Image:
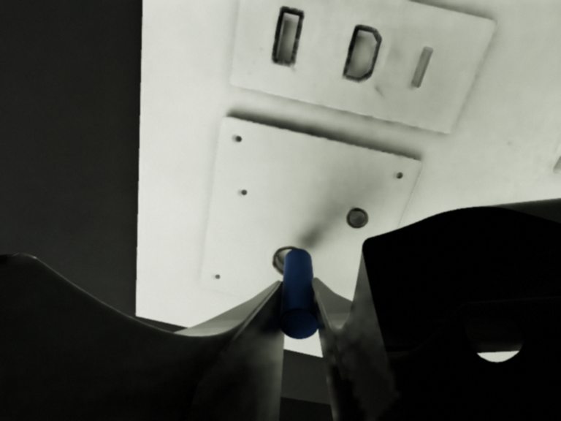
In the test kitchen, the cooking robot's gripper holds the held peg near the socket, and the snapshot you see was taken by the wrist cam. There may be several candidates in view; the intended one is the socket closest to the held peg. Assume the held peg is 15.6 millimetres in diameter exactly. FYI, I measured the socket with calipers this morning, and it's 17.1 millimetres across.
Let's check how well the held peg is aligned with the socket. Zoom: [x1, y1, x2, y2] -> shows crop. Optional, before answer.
[220, 190, 380, 350]
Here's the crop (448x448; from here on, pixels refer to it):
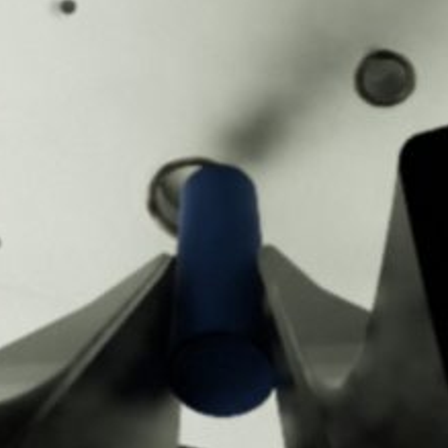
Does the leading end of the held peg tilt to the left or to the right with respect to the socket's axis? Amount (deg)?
1° left
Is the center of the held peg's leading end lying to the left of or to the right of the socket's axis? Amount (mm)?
5.2 mm right
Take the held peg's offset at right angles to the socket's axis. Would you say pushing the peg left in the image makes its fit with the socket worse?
No
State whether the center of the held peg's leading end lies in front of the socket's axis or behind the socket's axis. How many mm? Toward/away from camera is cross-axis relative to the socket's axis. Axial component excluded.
8.0 mm in front
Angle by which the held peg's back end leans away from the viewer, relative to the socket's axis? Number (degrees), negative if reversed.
0
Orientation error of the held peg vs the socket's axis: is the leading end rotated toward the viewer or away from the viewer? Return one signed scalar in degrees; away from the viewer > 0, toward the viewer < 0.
0
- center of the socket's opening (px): [194, 200]
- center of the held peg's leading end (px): [219, 196]
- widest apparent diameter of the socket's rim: 77 px
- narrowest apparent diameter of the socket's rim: 67 px
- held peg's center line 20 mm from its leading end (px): [219, 254]
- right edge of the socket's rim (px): [233, 202]
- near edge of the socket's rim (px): [196, 165]
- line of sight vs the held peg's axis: 31°
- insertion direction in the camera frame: [0.07, -0.33, 0.94]
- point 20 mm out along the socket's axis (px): [191, 252]
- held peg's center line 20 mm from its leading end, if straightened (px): [218, 253]
